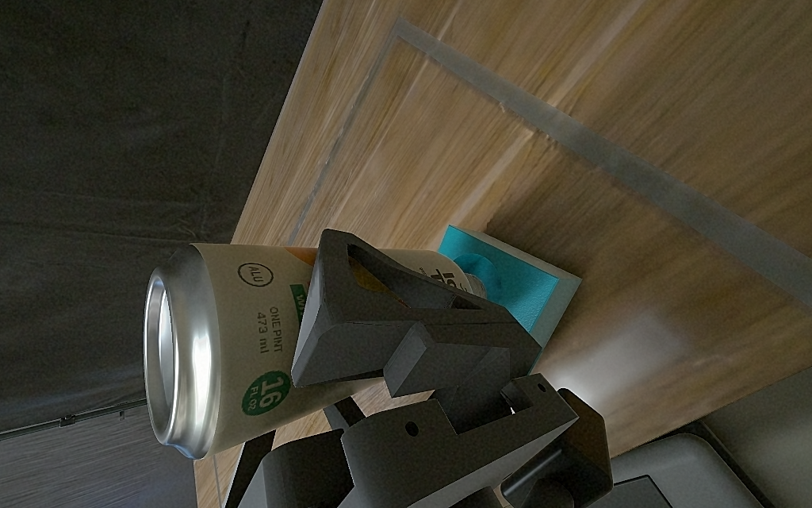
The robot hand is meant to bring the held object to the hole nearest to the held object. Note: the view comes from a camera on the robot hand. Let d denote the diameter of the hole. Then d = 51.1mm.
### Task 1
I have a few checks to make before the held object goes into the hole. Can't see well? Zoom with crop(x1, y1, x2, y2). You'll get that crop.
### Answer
crop(190, 140, 550, 500)
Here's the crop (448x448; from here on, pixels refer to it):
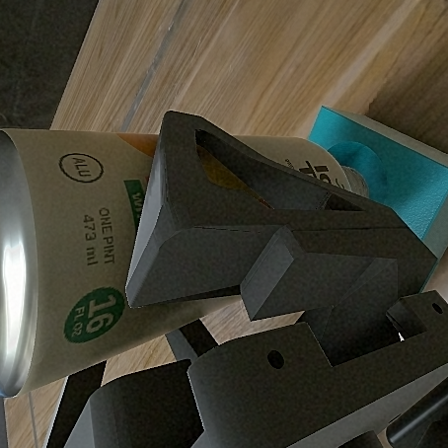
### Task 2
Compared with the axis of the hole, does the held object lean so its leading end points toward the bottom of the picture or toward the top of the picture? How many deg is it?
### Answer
up, 3°
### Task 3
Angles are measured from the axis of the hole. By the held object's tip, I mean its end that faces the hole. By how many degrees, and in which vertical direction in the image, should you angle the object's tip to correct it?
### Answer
3° down
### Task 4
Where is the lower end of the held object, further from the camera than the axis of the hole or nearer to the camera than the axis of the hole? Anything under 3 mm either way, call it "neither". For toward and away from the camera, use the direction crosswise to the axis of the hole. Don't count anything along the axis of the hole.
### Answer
neither
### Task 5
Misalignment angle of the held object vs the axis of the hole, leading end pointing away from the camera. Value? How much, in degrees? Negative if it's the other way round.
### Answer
1
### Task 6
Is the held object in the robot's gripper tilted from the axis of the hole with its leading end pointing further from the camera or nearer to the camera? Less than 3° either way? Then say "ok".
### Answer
ok
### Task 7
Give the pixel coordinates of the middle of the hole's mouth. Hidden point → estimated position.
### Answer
[347, 183]
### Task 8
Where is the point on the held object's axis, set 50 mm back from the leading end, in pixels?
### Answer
[294, 202]
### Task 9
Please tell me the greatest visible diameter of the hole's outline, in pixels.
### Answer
84 px
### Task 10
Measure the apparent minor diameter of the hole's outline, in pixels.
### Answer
73 px
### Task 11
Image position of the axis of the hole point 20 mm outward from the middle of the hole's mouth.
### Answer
[329, 183]
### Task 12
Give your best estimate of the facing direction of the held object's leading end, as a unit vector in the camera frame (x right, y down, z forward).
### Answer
[0.67, 0.01, 0.75]
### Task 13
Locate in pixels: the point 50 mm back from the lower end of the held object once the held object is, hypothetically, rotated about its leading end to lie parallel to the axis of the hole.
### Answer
[292, 196]
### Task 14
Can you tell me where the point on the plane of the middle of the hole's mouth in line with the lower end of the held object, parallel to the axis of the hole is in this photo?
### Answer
[346, 193]
